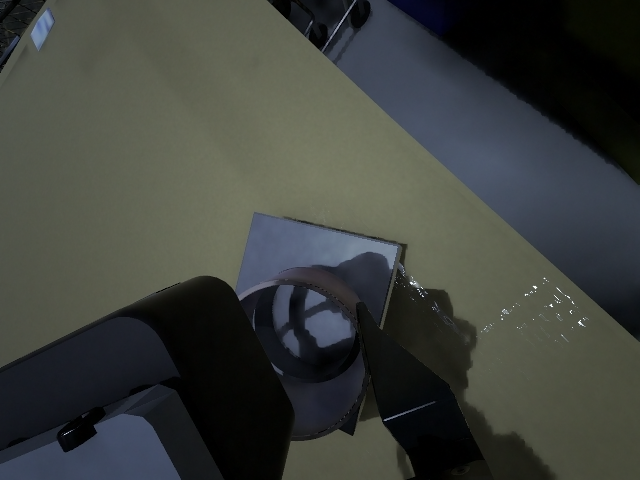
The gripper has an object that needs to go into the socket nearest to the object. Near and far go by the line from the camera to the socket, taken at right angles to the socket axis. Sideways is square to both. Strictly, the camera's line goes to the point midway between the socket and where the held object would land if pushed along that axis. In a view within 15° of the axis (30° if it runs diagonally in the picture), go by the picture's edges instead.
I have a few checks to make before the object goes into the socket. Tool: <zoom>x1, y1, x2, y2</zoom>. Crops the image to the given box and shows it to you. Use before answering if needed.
<zoom>190, 220, 450, 480</zoom>
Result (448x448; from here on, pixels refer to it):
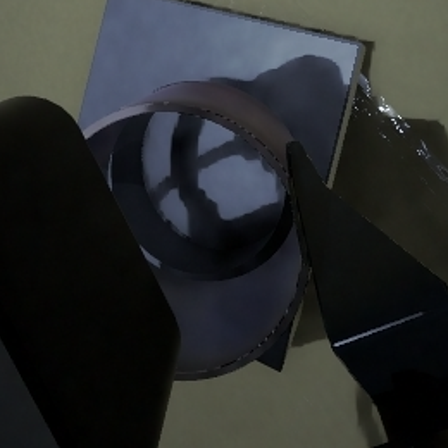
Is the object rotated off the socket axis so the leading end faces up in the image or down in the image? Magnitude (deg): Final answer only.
up, 10°
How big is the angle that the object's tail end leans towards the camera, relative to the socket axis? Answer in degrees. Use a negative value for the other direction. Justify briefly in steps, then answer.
Leading end at (200, 185)
30 mm back along its center line: (182, 217)
If it were straight, that would be at (167, 206)
The difference has a component of 7.6 px towards the camera
At about 2.73 px/mm, that's 7.6 / 2.73 = 2.8 mm
Its tail end leans asin(2.8 / 30) = 5° that way, so its leading end points away from the camera
Answer: +5
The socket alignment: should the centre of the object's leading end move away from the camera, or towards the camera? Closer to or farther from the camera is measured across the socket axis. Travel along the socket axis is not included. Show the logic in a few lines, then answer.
Leading end at (200, 185), socket at (192, 175)
Gap along the axis ≈ 18.2 mm
Pushed straight in, it lands at (216, 175)
Its miss has a component of 21.6 px towards the camera
Scale that way ≈ 2.13 px/mm
Offset = 21.6 / 2.13 = 10.1 mm
Answer: away
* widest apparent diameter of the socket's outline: 195 px
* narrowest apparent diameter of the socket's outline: 172 px
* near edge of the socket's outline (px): (270, 129)
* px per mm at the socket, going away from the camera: 2.1
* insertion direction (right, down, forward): [0.33, 0.07, 0.94]
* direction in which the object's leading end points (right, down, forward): [0.15, -0.03, 0.99]
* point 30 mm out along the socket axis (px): (161, 192)
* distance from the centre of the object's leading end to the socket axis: 11.3 mm
